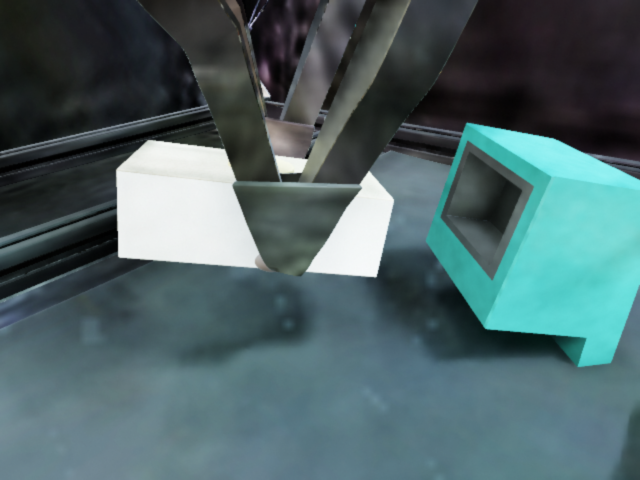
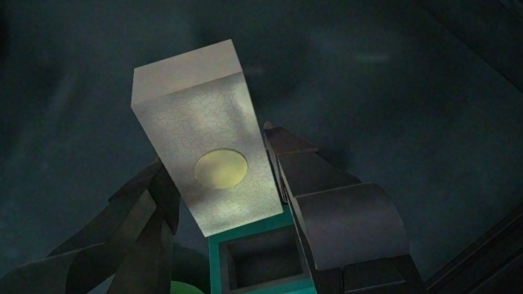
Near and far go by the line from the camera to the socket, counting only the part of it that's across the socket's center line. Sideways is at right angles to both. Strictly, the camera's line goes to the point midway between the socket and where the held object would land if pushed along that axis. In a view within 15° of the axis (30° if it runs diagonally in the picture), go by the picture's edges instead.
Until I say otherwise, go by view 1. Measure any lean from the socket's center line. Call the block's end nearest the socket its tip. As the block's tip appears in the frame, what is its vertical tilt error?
Tip tilted up
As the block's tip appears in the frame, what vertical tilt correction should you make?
Tip tilted down
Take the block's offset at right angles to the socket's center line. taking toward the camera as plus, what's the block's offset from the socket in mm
-1 mm
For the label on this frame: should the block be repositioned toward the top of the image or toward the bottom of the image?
Top
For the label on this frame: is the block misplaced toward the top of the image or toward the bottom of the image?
Bottom
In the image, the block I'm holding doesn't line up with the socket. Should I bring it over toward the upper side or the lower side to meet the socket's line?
upper
